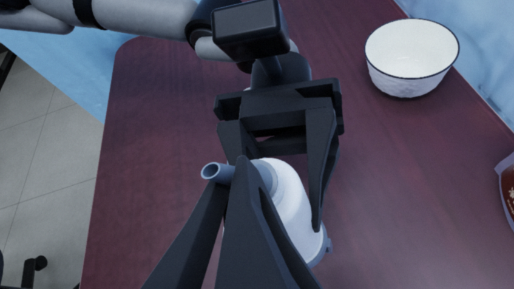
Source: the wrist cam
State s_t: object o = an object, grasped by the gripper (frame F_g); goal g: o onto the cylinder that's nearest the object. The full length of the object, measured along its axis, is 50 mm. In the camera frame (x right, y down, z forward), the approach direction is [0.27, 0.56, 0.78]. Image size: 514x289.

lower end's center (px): [256, 182]
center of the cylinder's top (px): [256, 181]
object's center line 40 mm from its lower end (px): [219, 172]
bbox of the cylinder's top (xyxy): [234, 159, 279, 205]
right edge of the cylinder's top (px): [279, 178]
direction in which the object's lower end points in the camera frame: [0.35, 0.29, 0.89]
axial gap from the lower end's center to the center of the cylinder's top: 6.7 mm
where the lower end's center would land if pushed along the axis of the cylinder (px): [259, 186]
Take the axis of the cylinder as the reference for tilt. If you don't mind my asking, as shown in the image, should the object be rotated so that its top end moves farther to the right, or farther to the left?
Its top end should move 6° farther to the right.
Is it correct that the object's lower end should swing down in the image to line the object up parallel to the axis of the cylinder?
yes
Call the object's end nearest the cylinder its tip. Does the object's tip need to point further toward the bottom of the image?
Yes
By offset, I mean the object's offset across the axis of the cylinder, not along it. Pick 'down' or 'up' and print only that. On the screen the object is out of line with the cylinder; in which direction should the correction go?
up
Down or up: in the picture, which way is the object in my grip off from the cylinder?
down
